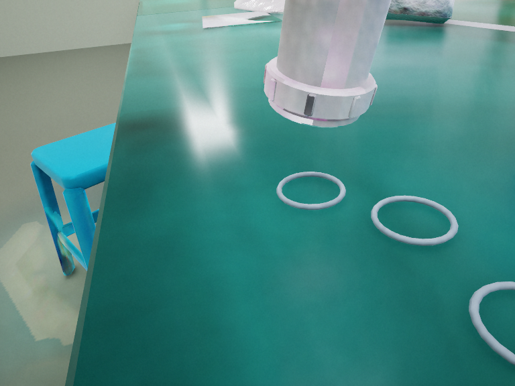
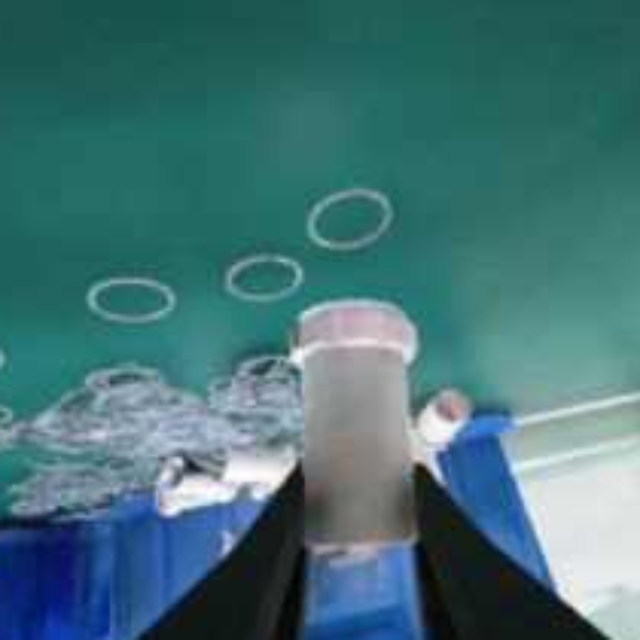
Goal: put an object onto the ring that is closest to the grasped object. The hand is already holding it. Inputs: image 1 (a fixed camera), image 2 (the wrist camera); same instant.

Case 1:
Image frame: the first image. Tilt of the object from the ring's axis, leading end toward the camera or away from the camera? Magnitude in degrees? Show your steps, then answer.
Leading end at (313, 106)
20 mm back along its center line: (329, 33)
If it were straight, that would be at (314, 31)
The difference has a component of 1.1 px toward the camera
At about 0.55 px/mm, that's 1.1 / 0.55 = 2.0 mm
Its rear end leans asin(2.0 / 20) = 6° that way, so its leading end points away from the camera
Final answer: 6° away

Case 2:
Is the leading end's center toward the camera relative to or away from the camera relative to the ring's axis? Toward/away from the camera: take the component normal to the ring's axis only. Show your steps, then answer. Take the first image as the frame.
The first image: leading end at (313, 106), ring at (310, 187)
The second image: leading end at (351, 319), ring at (349, 222)
Let g be the gap along the axis, d the offset away from the first image's camera, and s the offset to the right in the first image
s ≈ 0.5 mm
In the first image it looks 23.5 mm out along the axis: 0.86 g + 0.51 d = 23.5
In the second image it looks -5.7 mm across the axis (right is positive): 0.83 d - 0.56 s = -5.7
Solving: g = 31.2 mm, d = -6.5 mm
Final answer: Toward

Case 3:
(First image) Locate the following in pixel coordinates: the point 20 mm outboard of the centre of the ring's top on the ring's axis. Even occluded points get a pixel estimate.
(311, 134)

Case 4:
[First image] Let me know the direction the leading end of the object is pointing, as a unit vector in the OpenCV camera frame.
[-0.10, 0.77, 0.62]

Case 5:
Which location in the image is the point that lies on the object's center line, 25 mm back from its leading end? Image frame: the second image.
(355, 421)

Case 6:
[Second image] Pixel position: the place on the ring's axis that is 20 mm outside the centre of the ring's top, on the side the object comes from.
(365, 281)

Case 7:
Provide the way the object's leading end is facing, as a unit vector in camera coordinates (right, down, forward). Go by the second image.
[-0.04, -0.95, 0.32]

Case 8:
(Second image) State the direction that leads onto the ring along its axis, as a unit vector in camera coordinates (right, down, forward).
[-0.21, -0.88, 0.43]

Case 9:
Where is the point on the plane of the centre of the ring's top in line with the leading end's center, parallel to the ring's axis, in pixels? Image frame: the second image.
(327, 220)

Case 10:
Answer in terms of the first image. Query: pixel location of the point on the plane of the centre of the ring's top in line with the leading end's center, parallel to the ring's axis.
(311, 197)
